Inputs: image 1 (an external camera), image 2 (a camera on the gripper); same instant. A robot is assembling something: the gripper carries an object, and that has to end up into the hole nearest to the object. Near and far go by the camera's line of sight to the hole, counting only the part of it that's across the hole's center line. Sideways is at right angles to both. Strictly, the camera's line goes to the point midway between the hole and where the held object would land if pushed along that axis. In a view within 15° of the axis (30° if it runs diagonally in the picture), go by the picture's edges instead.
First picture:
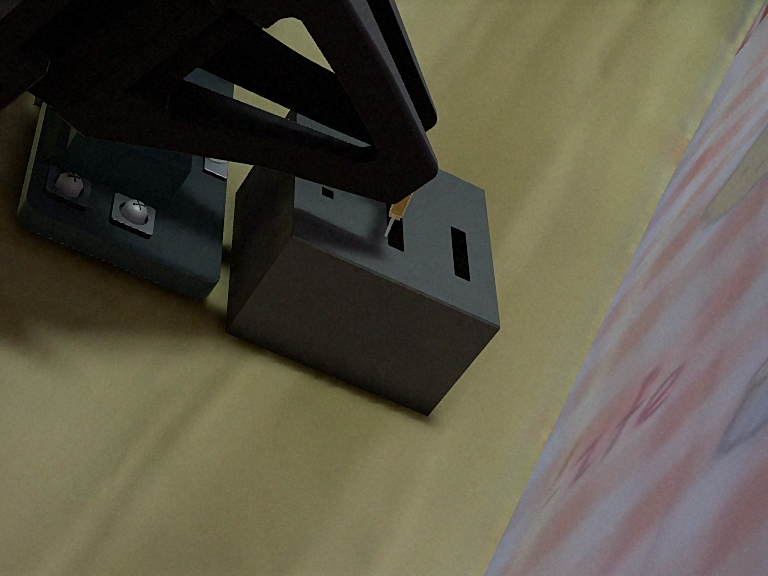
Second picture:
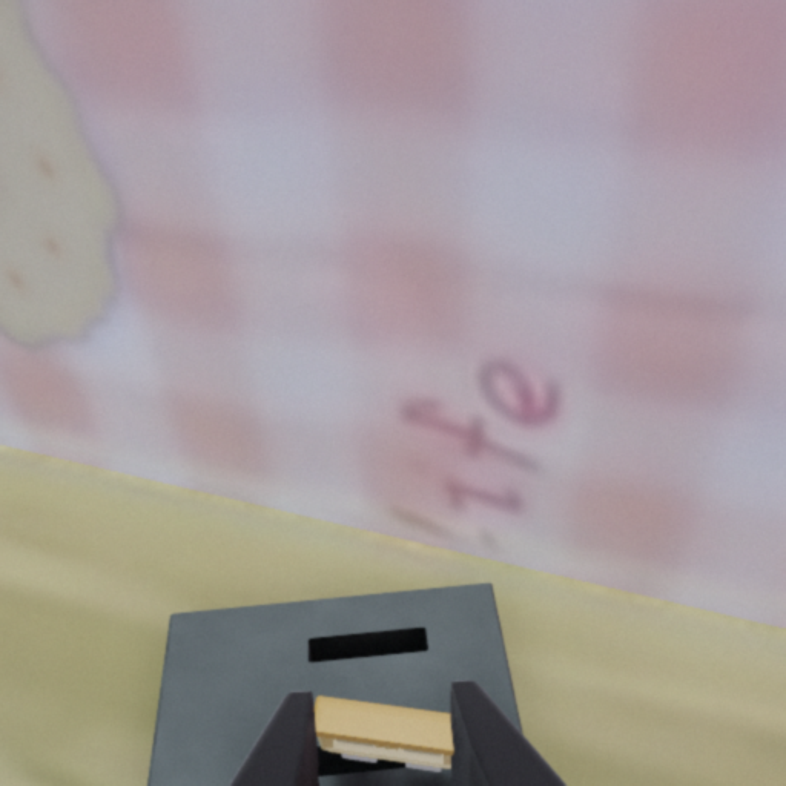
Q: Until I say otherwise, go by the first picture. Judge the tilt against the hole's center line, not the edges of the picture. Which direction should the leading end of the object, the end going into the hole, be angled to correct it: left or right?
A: left

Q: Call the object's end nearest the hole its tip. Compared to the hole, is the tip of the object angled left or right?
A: Right.

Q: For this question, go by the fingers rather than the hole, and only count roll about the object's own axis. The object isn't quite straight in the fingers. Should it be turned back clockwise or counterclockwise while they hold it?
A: It should be turned back counterclockwise, 12 degrees.

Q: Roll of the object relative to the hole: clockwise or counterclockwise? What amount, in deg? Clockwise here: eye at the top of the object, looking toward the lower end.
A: 13 degrees clockwise

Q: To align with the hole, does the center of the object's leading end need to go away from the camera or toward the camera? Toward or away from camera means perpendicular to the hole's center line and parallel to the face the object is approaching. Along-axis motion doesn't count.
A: Away

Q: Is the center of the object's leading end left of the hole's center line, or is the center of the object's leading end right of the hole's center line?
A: Left

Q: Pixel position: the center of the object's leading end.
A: [391, 221]

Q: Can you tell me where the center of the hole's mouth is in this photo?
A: [395, 223]

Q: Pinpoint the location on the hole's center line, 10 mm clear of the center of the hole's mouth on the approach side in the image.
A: [416, 193]

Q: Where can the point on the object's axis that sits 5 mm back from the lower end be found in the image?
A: [398, 204]

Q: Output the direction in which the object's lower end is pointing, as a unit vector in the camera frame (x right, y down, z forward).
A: [-0.34, 0.73, 0.59]

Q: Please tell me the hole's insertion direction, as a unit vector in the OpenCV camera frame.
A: [-0.51, 0.67, 0.54]

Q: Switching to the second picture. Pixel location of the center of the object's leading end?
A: [391, 763]

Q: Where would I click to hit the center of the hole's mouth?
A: [375, 755]

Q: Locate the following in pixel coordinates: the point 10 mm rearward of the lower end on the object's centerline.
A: [388, 742]

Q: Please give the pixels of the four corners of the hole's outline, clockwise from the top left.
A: [309, 747], [439, 734], [443, 763], [309, 777]

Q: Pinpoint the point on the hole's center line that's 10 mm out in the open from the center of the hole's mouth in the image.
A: [370, 720]

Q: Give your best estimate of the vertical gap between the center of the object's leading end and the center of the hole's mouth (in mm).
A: 1.7

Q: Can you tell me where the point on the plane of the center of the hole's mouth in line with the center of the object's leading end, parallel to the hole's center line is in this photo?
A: [392, 768]

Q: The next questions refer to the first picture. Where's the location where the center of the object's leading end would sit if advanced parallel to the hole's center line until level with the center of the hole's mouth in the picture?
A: [387, 225]
